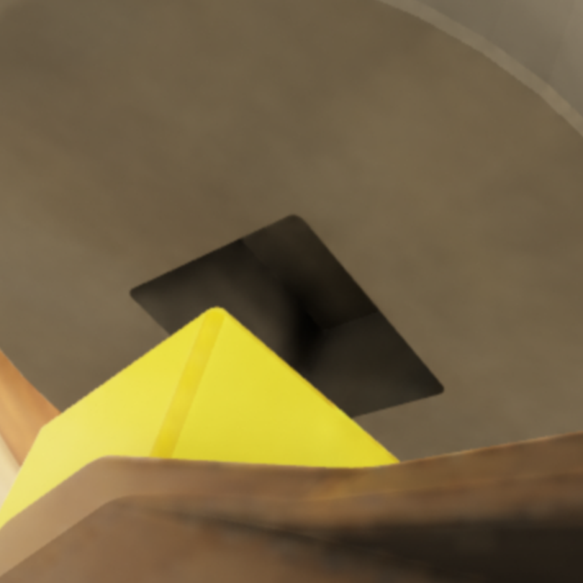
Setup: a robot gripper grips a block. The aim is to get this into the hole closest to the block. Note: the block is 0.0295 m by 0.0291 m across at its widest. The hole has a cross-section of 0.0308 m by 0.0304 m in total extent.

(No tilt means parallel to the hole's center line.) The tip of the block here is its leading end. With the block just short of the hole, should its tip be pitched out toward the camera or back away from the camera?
Out toward the camera
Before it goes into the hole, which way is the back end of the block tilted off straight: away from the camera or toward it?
The back end is tilted 7.5° toward the camera.
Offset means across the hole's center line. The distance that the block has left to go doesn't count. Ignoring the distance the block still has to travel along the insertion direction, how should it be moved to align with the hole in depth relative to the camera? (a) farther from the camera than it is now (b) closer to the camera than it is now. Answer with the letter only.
a
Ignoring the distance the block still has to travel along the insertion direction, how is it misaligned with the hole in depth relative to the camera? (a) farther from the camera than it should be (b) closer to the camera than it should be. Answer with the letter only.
b
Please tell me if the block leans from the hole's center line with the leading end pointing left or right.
left
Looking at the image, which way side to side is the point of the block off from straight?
Left
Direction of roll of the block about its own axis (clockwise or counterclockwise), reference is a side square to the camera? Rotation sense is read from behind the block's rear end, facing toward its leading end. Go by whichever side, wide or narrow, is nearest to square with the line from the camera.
clockwise
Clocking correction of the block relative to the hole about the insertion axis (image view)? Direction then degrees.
CW 6.1 deg
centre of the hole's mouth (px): (284, 341)
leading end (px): (231, 452)
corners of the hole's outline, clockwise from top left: (125, 291), (297, 211), (448, 392), (275, 438)
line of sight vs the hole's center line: 51.2°
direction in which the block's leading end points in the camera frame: [0.16, -0.73, 0.67]
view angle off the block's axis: 51.0°
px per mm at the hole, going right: 8.0
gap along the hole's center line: 24.7 mm
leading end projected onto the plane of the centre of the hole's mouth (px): (308, 290)
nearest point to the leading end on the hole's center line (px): (210, 496)
